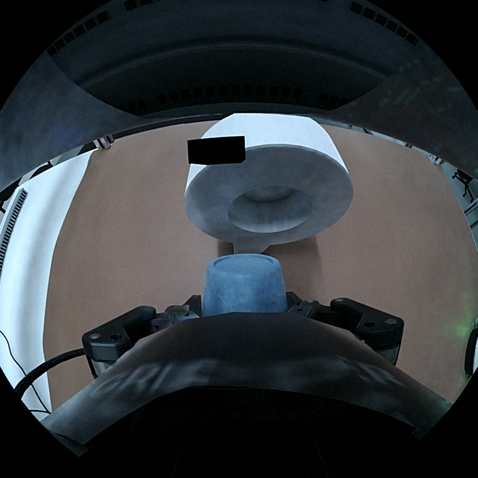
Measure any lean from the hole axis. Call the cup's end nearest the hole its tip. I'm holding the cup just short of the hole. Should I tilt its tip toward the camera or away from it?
Away from the camera.
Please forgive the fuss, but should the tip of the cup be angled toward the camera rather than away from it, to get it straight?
No
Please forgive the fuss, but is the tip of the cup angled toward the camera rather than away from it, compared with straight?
Yes
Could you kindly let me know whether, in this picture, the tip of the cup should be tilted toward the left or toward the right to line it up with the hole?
The tip should be tilted toward the left.
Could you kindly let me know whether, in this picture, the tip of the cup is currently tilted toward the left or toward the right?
The tip is tilted toward the right.
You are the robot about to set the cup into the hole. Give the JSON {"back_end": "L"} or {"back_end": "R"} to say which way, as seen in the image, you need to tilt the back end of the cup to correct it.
{"back_end": "R"}
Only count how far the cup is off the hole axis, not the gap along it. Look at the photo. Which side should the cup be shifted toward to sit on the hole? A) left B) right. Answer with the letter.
B
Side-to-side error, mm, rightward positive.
-23.5 mm
